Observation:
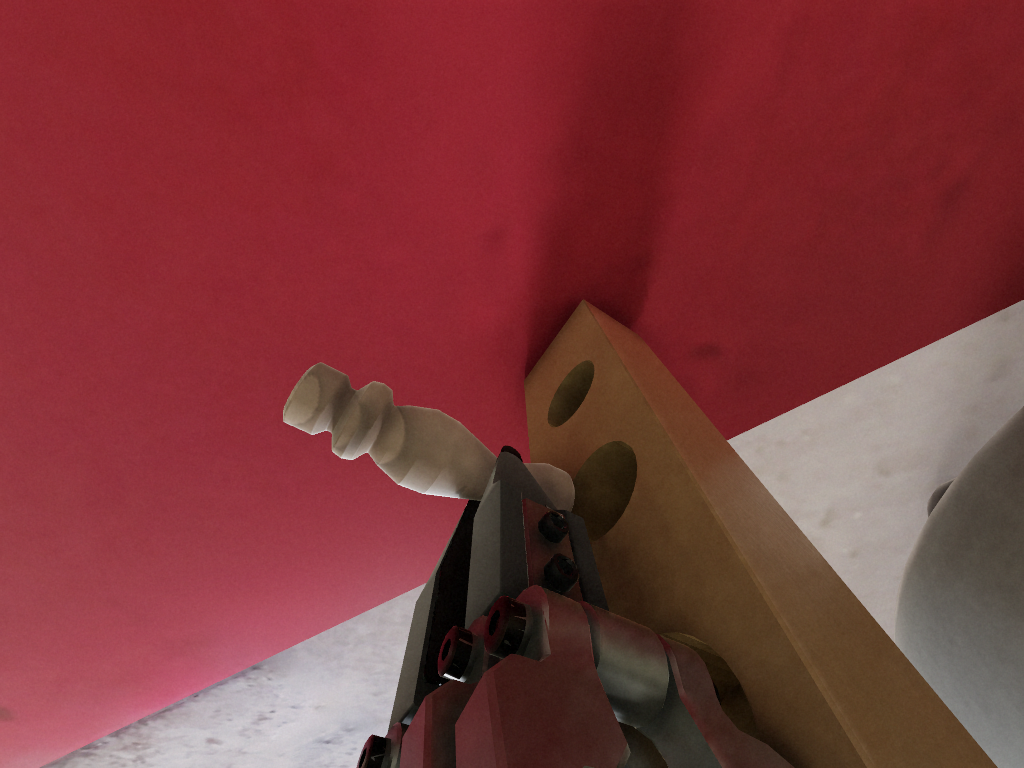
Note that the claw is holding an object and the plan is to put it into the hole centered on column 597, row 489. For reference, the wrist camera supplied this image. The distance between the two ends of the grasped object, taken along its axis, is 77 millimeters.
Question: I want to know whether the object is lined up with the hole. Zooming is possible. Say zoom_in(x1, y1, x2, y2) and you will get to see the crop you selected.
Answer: zoom_in(200, 268, 700, 768)
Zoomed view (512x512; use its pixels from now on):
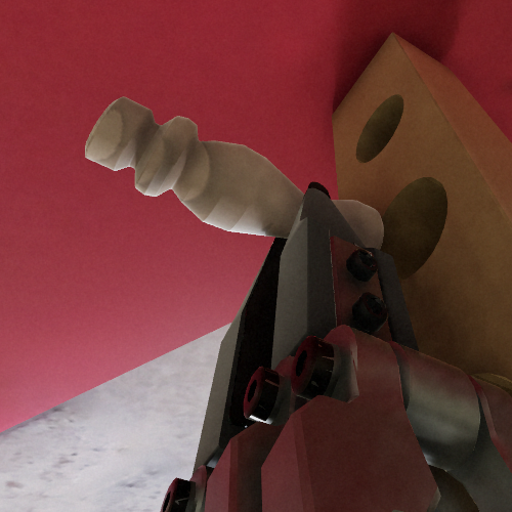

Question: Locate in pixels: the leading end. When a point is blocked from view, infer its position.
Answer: (362, 248)

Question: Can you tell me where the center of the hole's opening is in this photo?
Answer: (407, 227)

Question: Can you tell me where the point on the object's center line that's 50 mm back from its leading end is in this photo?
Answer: (204, 168)

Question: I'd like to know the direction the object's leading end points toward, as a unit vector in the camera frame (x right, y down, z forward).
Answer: [0.84, 0.49, 0.25]

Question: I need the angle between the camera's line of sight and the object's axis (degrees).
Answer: 62 deg

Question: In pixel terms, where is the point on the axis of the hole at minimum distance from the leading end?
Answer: (403, 225)

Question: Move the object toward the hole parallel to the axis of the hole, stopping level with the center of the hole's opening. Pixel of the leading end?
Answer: (365, 250)

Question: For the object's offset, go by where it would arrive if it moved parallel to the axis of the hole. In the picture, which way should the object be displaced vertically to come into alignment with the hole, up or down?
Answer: Up

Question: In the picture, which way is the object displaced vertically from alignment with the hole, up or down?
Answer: Down

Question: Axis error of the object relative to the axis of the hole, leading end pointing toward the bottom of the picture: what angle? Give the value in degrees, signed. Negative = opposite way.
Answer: 1

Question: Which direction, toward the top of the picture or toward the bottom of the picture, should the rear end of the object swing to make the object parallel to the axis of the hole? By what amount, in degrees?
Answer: Down, 1 deg

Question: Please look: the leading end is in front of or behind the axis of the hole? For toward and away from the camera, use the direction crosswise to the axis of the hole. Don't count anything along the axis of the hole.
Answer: Behind

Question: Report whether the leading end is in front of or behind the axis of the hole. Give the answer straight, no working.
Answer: Behind

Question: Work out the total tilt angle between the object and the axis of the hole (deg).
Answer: 1 deg
